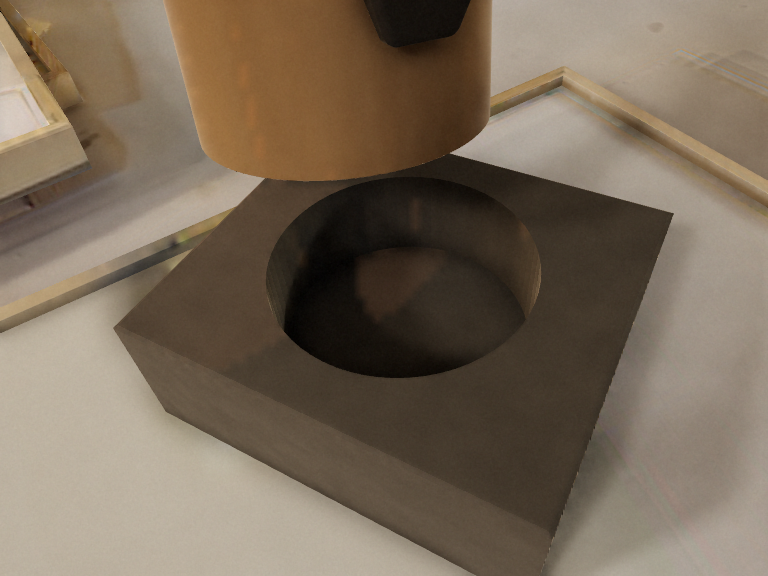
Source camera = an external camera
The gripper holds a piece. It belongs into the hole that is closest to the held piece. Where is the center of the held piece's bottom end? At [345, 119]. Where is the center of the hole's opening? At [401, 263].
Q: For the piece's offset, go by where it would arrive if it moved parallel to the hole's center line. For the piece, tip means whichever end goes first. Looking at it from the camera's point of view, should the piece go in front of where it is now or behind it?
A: front
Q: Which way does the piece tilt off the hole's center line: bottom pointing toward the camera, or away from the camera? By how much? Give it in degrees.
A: Toward, 13°
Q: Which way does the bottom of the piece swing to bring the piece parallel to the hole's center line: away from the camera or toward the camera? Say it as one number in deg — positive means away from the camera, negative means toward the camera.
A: 13
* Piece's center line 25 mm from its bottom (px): [332, 8]
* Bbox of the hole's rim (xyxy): [266, 176, 539, 377]
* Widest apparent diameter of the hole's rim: 275 px
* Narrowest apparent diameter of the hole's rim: 200 px
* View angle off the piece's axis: 70°
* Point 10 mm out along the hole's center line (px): [399, 234]
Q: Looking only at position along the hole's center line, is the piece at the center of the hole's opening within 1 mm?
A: No
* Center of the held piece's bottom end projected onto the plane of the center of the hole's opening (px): [358, 215]
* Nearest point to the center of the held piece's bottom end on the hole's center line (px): [394, 166]
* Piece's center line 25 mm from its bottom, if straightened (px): [331, 17]
